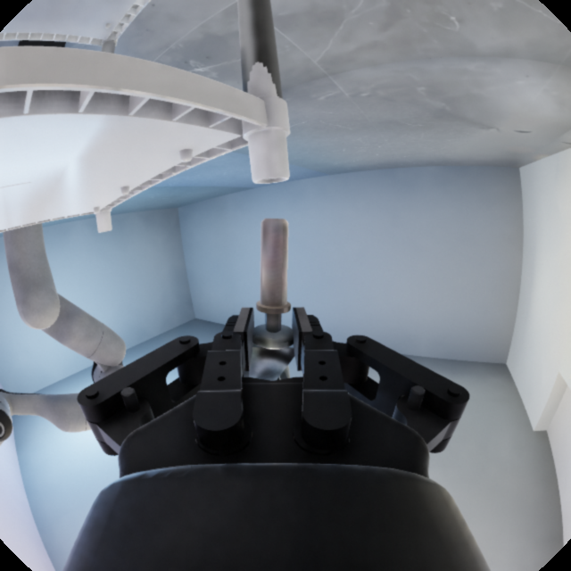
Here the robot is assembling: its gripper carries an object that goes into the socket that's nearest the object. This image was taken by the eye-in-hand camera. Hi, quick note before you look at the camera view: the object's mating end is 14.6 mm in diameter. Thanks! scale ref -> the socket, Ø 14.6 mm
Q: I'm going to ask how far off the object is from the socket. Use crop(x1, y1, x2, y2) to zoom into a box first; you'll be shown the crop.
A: crop(180, 100, 380, 300)
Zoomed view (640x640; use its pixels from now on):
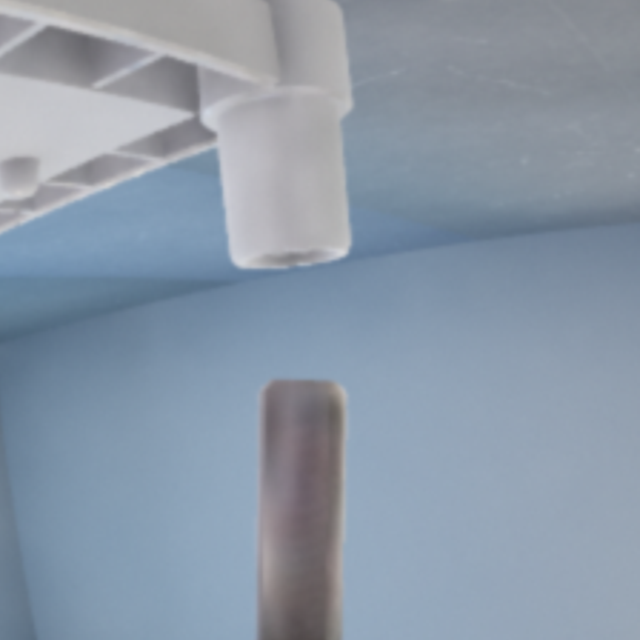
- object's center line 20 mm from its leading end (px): (299, 500)
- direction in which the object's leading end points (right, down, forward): [0.04, -0.97, -0.23]
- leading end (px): (303, 380)
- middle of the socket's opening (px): (291, 258)
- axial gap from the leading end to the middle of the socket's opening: 21.0 mm
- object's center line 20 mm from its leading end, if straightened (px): (315, 499)

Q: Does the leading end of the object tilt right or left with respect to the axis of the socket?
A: right

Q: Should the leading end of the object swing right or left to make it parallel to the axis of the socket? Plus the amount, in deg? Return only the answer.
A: 8 degrees left
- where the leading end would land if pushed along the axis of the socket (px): (290, 256)

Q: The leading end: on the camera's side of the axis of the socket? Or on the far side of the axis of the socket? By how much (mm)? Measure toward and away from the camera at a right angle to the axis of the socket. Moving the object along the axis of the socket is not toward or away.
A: Unclear from this view: somewhere between 8.0 mm to the camera's side and 5.0 mm to the far side. I'd look again from closer, or from another side.
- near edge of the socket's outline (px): (290, 251)

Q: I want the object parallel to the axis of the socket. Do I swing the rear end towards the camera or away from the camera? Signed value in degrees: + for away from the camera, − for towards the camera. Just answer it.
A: 1
